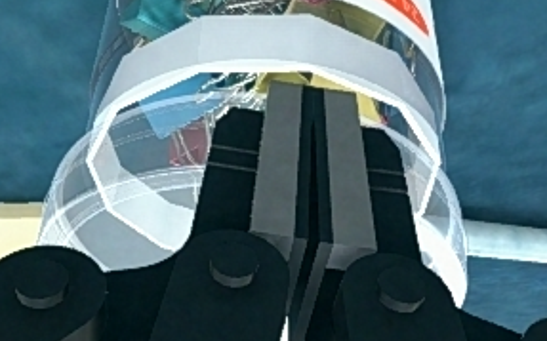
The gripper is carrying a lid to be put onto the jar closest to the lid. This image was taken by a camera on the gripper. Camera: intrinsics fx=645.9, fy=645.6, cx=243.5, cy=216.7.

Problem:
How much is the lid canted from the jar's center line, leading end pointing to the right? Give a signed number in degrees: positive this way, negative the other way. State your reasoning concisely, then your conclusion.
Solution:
Leading end at (253, 232)
10 mm back along its center line: (250, 266)
If it were straight, that would be at (251, 267)
The difference has a component of 1.3 px to the left
At about 4.04 px/mm, that's 1.3 / 4.04 = 0.3 mm
Its tail end leans asin(0.3 / 10) = 2° that way, so its leading end points to the right
=> 2

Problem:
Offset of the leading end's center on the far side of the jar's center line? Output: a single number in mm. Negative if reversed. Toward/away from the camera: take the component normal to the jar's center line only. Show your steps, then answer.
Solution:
Leading end at (253, 232), jar at (260, 188)
Gap along the axis ≈ 14.5 mm
Pushed straight on, it lands at (255, 186)
Its miss has a component of 1.8 px nearer to the camera
Scale that way ≈ 2.11 px/mm
Offset = 1.8 / 2.11 = 0.9 mm
=> -0.9
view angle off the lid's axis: 57°
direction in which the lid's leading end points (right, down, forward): [0.08, -0.83, 0.56]
